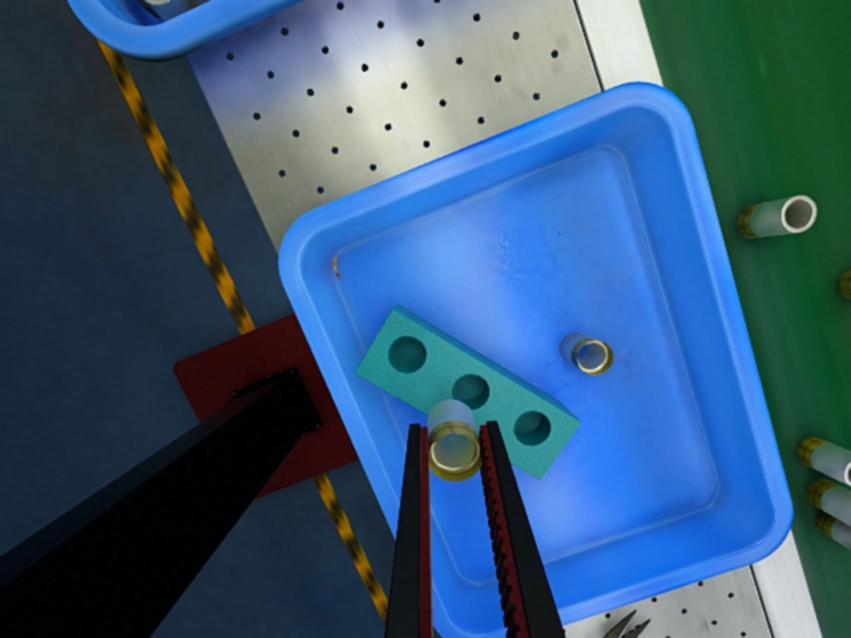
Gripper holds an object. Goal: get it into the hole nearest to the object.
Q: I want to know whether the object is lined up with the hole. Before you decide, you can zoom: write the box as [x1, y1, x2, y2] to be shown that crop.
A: [360, 330, 530, 500]
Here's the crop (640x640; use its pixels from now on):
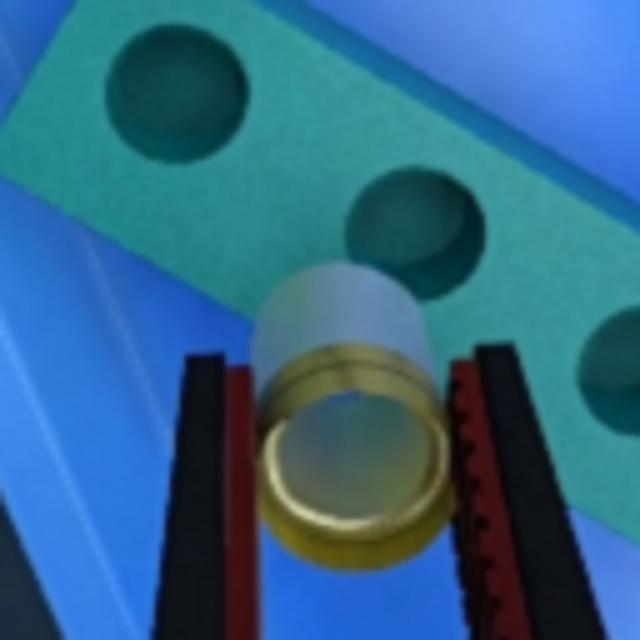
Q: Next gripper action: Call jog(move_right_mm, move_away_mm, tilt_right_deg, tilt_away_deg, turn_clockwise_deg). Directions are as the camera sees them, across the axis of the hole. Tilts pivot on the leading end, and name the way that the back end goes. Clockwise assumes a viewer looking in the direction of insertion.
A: jog(15.1, 5.3, 2, -6, 0)
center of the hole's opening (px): (415, 235)
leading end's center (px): (339, 339)
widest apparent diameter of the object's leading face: 174 px
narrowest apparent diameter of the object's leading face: 155 px
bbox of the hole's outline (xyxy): [344, 167, 486, 302]
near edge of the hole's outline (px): (397, 168)
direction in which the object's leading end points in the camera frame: [0.01, -0.24, 0.97]
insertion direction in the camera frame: [0.00, -0.13, 0.99]
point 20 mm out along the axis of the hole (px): (432, 281)
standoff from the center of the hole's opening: 42.7 mm
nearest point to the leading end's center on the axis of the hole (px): (457, 346)
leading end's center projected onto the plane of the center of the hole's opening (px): (320, 229)
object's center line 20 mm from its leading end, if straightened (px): (351, 412)
